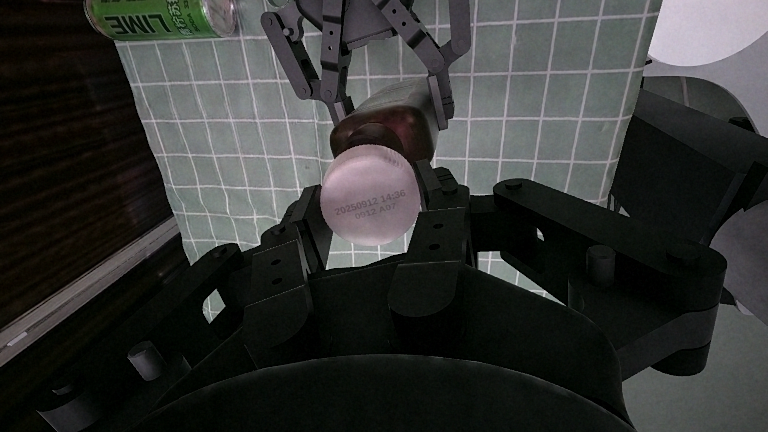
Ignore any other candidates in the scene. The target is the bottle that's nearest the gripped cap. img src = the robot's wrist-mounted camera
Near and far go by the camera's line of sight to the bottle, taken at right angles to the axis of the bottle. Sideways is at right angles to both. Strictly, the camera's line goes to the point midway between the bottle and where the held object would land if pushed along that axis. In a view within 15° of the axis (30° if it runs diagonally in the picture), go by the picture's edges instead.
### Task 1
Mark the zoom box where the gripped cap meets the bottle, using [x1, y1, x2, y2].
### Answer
[270, 60, 480, 270]
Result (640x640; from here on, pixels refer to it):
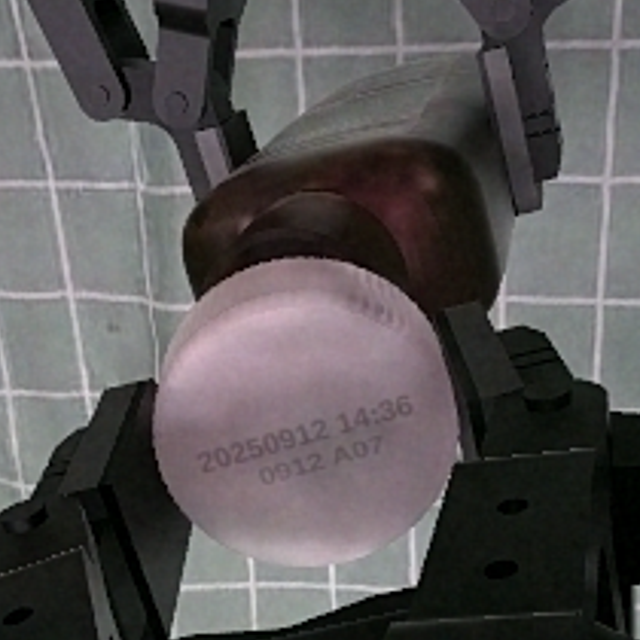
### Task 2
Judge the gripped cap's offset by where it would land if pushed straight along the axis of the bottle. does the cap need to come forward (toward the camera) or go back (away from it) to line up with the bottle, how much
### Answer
back, 6.4 mm
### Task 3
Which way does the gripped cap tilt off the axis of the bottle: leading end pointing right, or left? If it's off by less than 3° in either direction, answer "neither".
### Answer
Left
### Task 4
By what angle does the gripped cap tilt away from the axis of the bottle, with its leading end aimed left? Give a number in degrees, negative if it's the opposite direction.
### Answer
13
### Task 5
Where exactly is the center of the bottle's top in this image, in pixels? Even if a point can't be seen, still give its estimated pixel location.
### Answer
[294, 326]
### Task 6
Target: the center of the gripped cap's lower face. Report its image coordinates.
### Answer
[305, 395]
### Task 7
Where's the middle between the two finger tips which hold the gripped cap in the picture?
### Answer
[309, 421]
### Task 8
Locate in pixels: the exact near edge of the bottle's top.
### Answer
[343, 243]
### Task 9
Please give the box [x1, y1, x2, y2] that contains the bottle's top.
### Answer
[198, 228, 392, 418]
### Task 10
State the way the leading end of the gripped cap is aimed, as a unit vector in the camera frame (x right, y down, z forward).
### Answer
[-0.05, -0.49, 0.87]
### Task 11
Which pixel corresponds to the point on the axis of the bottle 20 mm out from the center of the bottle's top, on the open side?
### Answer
[264, 371]
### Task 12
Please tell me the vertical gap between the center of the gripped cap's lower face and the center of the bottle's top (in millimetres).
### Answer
31.7 mm
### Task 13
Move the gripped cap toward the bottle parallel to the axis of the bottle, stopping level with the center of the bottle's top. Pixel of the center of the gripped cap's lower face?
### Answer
[347, 319]
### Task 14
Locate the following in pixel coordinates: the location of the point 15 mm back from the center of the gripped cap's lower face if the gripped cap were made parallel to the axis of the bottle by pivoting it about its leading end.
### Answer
[280, 440]
